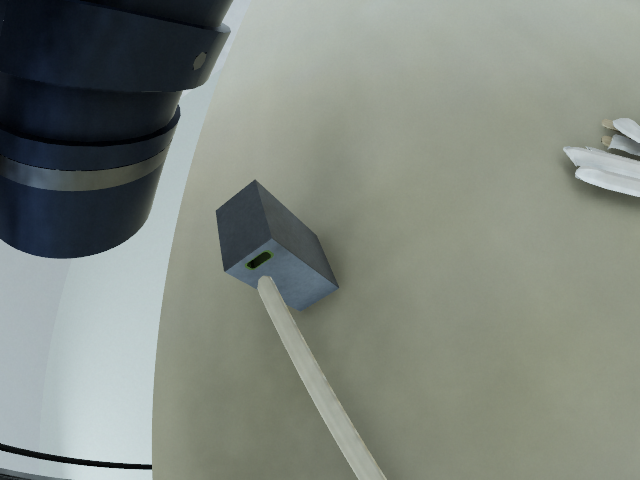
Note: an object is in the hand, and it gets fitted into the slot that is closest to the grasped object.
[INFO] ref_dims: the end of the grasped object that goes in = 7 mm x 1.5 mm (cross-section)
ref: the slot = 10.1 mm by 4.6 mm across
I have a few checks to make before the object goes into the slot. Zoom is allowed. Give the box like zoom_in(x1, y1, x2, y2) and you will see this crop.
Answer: zoom_in(180, 210, 350, 380)
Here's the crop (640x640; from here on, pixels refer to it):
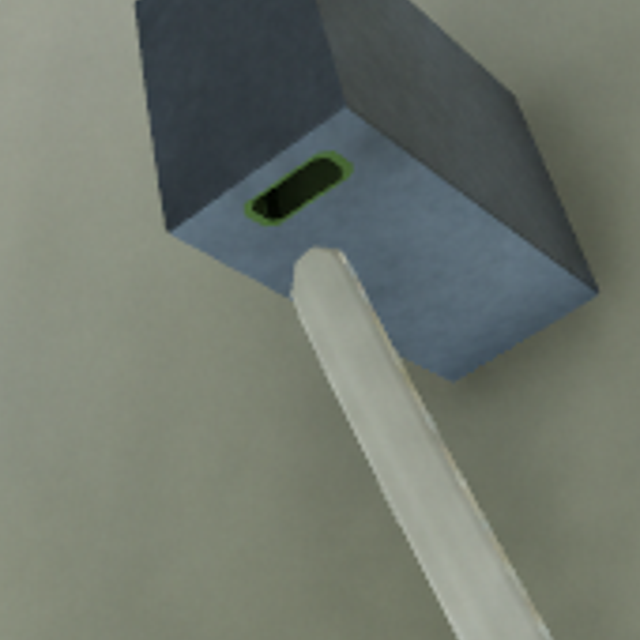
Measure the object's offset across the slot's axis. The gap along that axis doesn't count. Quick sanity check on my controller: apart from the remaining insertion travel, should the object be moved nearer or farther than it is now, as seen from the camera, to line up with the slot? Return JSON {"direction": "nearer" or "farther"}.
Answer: {"direction": "farther"}
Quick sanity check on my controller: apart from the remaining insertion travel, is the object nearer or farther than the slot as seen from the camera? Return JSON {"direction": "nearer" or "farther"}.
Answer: {"direction": "nearer"}
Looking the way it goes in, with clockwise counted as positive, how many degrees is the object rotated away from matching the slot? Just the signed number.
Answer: -8
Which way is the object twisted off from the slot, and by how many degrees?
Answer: Counterclockwise, 8°
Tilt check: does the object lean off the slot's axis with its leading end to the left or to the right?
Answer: Left
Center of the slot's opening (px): (297, 189)
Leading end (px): (308, 257)
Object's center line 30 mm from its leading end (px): (445, 528)
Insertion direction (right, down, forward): [-0.31, -0.71, 0.63]
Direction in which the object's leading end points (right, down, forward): [-0.46, -0.67, 0.59]
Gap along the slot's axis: 10.8 mm
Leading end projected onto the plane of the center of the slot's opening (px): (287, 171)
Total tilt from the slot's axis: 9°
